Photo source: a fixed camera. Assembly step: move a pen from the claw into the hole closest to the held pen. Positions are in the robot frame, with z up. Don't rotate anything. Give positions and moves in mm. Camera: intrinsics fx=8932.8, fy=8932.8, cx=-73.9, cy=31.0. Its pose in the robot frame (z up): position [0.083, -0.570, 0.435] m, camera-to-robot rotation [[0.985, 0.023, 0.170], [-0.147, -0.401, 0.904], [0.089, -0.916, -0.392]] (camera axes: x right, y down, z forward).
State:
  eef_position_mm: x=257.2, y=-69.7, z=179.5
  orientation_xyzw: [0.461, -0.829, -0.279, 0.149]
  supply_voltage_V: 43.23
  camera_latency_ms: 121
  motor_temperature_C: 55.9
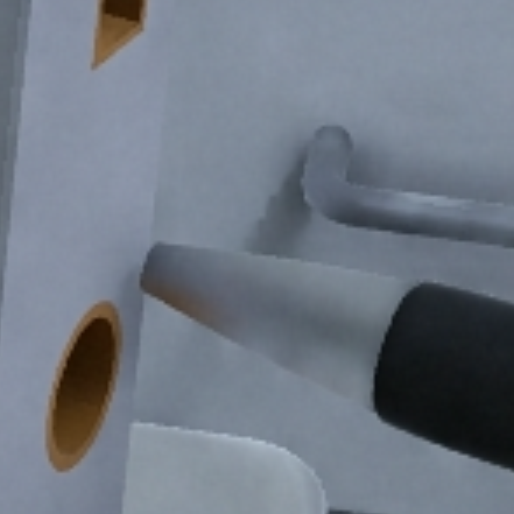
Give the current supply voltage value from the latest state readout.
43.23 V
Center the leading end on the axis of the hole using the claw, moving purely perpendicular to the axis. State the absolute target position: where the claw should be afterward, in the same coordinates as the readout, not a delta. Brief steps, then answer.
Now at x=257.2, y=-69.7, z=179.5
Move by x=-3.4, y=-5.0, z=-7.0
x: 257.2 - 3.4 = 253.8
y: -69.7 - 5.0 = -74.7
z: 179.5 - 7.0 = 172.5
Final answer: x=253.8, y=-74.7, z=172.5
